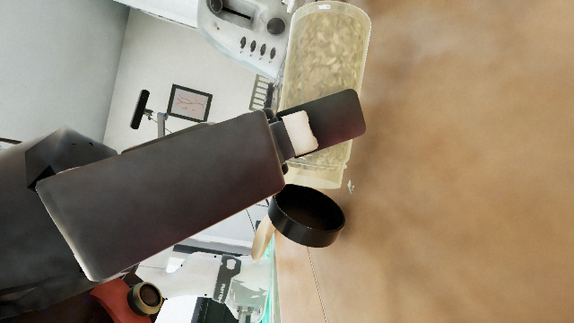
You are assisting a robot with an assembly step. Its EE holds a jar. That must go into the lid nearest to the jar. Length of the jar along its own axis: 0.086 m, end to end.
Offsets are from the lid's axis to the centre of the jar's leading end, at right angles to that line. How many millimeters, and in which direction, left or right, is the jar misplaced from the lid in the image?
6.7 mm, left
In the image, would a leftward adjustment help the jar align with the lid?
No
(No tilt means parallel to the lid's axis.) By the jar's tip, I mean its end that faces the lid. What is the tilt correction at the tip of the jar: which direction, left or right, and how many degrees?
Left, 14°
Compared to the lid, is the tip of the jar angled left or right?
Right.
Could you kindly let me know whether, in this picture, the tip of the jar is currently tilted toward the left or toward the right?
The tip is tilted toward the right.
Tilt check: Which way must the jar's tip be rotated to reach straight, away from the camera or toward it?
The tip must be rotated 15° away from the camera.
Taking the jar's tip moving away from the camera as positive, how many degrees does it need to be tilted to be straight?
15°
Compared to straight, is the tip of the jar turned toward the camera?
Yes
